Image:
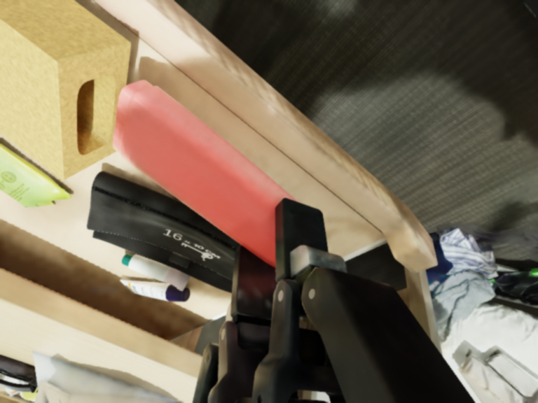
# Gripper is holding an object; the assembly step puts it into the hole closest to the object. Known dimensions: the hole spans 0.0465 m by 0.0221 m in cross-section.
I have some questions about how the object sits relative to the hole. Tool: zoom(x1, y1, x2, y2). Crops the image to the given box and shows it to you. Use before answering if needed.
zoom(0, 0, 330, 330)
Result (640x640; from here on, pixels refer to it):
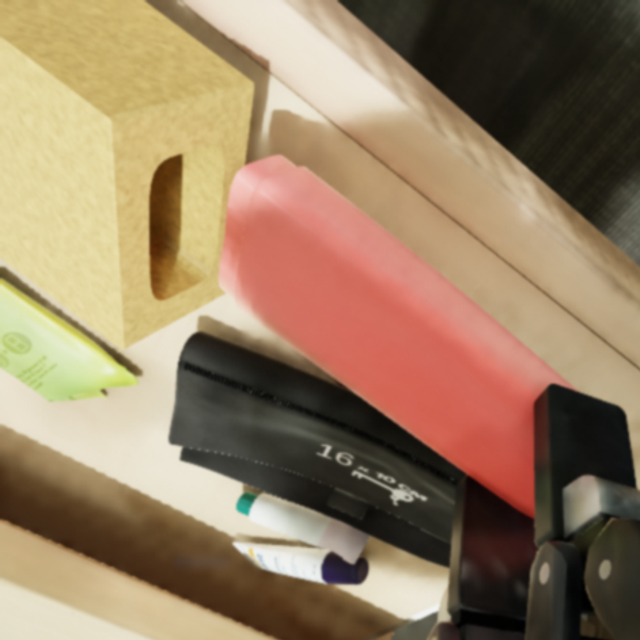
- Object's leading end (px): (249, 225)
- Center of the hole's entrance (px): (186, 228)
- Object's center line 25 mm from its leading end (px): (325, 283)
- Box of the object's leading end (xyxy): [218, 154, 283, 289]
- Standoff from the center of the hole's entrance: 12 mm
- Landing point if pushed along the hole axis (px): (213, 198)
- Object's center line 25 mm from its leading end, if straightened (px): (326, 283)
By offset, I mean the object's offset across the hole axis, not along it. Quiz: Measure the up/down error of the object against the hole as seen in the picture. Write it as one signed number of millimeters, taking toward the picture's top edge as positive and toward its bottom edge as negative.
+10 mm
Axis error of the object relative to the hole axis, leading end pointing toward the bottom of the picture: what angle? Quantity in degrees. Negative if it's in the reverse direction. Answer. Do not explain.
-1
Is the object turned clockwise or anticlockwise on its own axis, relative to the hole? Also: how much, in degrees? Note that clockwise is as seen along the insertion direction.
1° clockwise
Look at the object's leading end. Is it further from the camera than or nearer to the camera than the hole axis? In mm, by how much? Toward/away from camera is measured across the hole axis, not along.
1 mm further
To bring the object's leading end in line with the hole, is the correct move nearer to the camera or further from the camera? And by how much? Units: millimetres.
1 mm nearer
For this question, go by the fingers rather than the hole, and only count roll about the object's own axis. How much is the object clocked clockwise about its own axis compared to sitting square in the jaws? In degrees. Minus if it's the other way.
-1
